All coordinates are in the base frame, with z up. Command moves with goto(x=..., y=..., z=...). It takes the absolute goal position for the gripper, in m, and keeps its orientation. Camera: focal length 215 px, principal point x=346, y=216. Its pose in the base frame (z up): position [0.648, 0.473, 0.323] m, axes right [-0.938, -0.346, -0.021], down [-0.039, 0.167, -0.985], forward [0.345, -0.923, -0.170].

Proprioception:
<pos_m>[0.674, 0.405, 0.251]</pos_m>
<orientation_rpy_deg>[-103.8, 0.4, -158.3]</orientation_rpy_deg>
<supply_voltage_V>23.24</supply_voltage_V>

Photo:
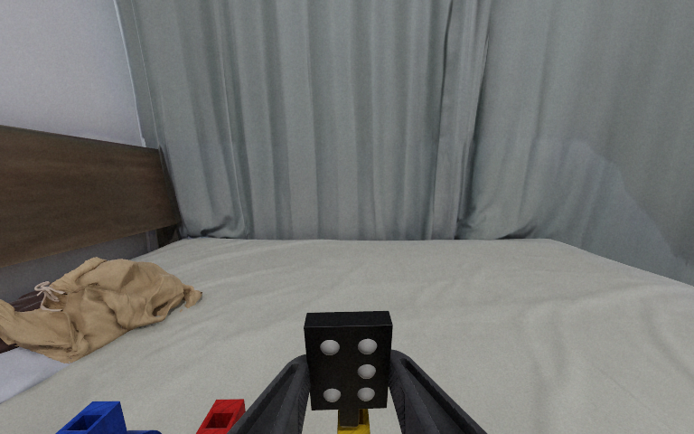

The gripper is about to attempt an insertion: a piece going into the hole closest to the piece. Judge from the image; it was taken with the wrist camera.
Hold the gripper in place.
goto(x=0.674, y=0.405, z=0.251)

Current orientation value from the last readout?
[-103.8, 0.4, -158.3]

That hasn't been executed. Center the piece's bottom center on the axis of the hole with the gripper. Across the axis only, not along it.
goto(x=0.674, y=0.400, z=0.251)
